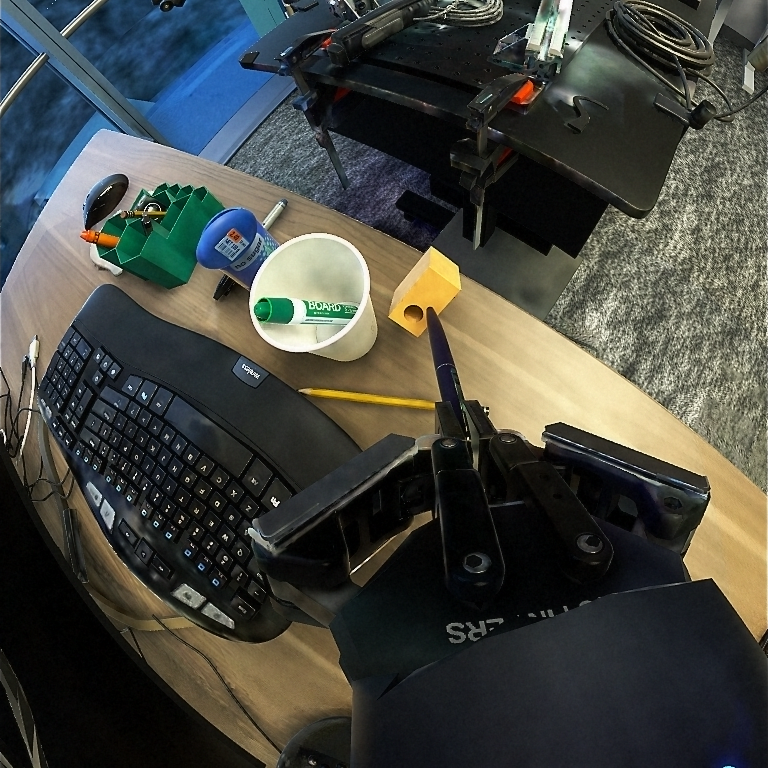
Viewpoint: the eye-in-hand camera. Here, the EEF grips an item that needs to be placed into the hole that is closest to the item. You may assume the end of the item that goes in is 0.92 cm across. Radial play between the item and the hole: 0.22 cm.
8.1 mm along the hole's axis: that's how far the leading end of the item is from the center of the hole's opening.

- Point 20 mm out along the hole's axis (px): (411, 327)
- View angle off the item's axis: 27°
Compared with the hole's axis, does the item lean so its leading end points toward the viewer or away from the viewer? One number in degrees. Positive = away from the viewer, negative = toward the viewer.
0
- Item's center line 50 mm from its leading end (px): (440, 350)
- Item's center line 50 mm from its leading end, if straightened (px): (427, 348)
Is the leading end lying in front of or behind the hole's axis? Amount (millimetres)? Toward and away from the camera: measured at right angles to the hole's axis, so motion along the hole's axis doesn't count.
In front, 8 mm
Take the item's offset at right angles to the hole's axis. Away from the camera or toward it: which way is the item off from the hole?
toward
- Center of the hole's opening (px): (413, 313)
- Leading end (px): (430, 310)
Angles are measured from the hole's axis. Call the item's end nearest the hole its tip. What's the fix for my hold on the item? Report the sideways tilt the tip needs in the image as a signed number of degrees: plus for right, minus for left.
9°
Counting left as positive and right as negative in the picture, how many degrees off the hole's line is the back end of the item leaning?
-9°
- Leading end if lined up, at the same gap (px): (412, 319)
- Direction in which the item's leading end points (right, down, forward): [-0.02, -0.61, 0.80]
